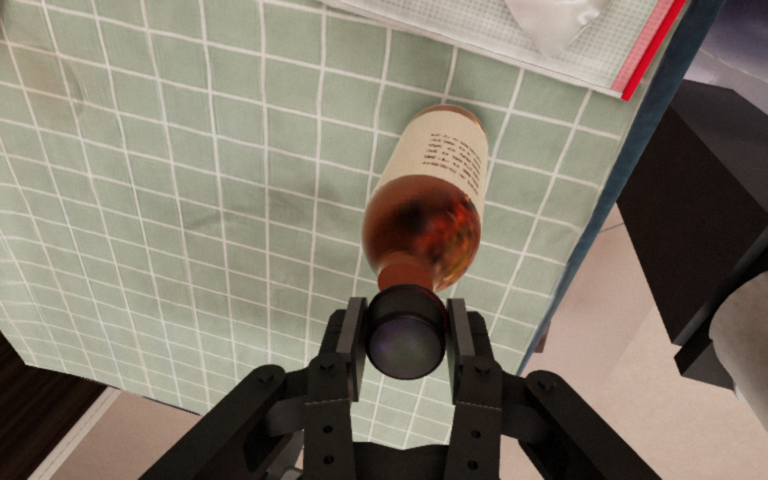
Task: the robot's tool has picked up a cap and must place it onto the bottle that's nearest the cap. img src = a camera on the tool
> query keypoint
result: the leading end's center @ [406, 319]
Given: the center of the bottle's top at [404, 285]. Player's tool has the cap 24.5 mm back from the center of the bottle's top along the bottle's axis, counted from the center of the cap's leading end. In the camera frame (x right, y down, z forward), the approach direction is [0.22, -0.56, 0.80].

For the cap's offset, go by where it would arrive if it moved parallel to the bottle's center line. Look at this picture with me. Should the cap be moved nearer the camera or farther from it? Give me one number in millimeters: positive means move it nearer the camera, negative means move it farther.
-4.2 mm
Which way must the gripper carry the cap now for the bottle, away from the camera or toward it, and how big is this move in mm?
Away from the camera, 4.2 mm.
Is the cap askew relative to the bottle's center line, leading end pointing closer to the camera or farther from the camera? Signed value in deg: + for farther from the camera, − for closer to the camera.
14
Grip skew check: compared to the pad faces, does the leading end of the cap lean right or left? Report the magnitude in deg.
1° right
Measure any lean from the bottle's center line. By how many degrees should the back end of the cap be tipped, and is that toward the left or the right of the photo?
5°, toward the left.
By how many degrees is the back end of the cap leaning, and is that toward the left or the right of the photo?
5°, toward the right.
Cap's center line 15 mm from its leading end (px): [405, 340]
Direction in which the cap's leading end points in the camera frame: [0.08, -0.37, 0.93]
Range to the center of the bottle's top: 21.0 cm
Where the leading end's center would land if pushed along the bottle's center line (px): [416, 281]
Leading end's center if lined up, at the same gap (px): [394, 322]
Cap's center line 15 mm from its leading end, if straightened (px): [399, 346]
